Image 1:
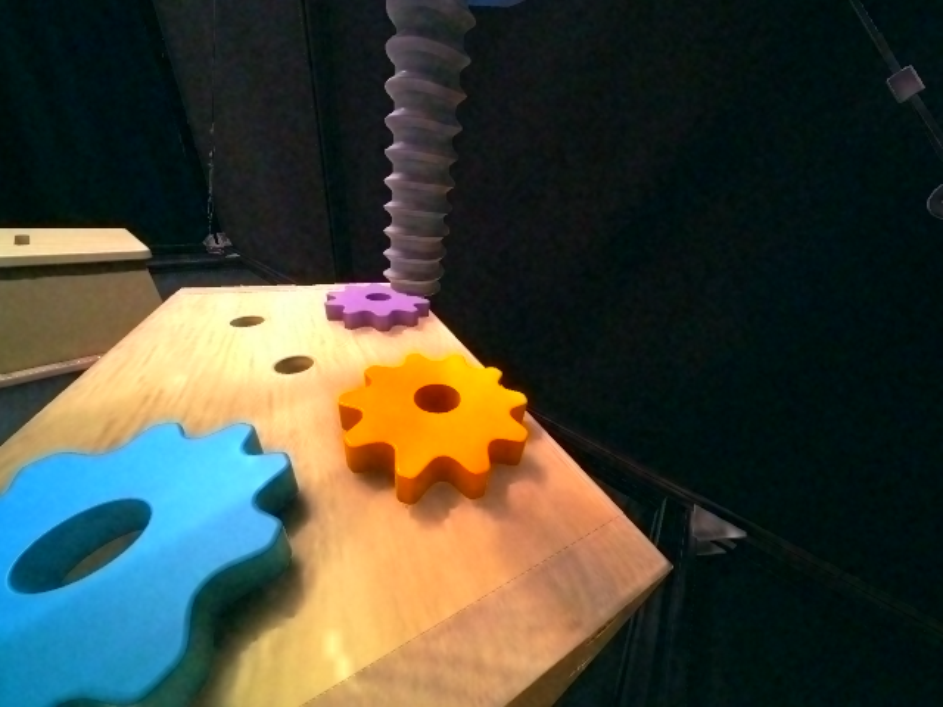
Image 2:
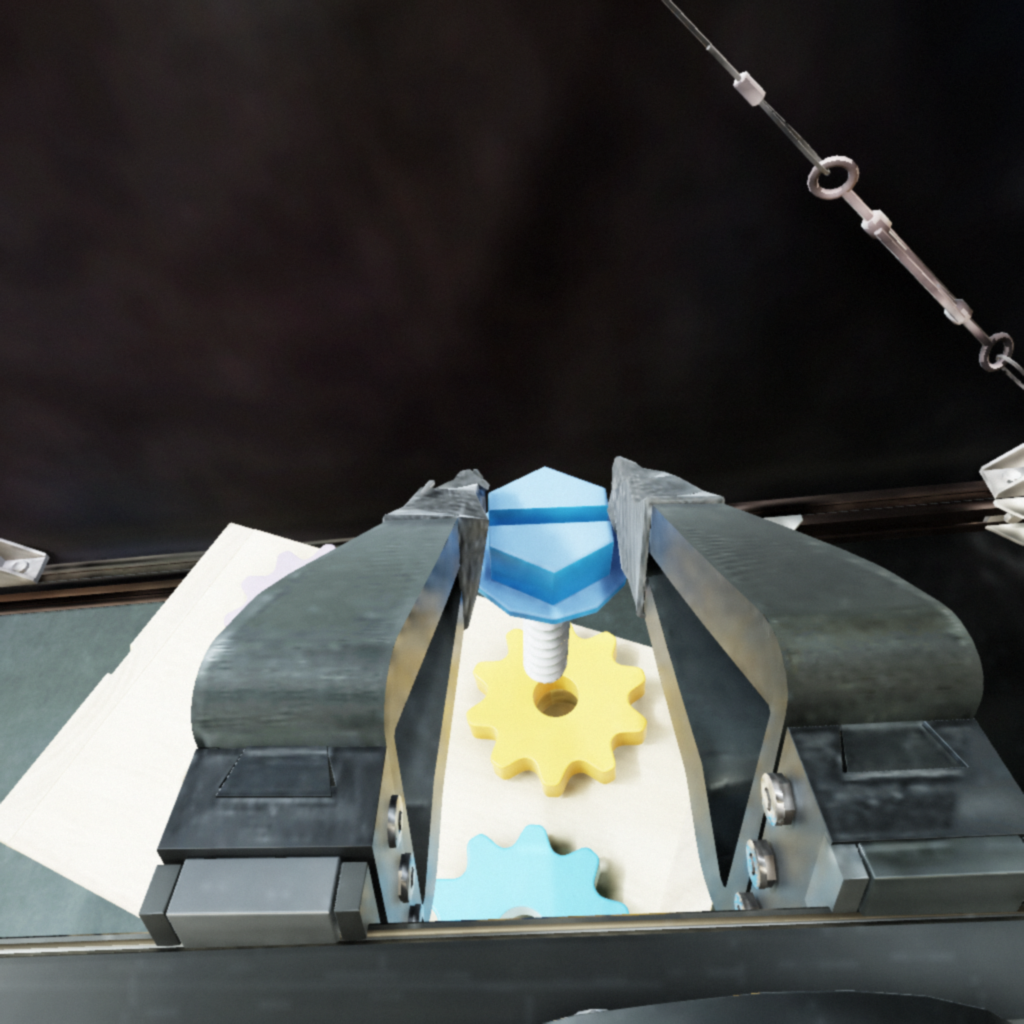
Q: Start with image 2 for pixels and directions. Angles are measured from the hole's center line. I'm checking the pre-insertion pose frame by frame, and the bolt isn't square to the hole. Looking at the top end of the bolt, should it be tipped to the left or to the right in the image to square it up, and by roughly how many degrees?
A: To the left, about 5.4°

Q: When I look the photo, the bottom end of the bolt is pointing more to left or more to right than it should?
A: left

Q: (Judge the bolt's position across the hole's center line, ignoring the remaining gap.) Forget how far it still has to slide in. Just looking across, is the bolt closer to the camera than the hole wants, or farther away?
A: closer

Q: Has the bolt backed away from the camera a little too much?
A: No

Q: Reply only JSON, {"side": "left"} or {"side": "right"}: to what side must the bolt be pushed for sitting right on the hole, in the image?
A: {"side": "right"}

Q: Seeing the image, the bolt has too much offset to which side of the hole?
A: The left

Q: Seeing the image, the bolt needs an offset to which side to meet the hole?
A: The right
